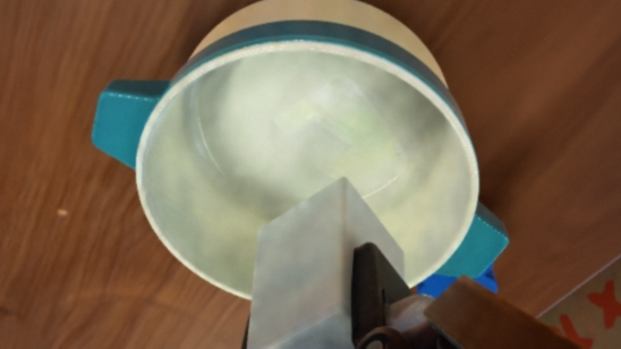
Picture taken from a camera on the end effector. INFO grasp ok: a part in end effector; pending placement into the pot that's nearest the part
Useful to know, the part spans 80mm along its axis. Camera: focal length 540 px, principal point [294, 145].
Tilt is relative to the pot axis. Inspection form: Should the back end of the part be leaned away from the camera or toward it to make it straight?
The back end should be leaned 11° away from the camera.
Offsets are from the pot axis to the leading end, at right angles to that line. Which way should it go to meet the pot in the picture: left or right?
Left
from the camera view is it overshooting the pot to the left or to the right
to the right
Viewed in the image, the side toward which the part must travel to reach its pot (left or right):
Left
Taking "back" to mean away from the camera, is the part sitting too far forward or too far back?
too far forward
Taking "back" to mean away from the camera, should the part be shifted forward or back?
back
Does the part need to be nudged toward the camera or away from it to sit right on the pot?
Away from it
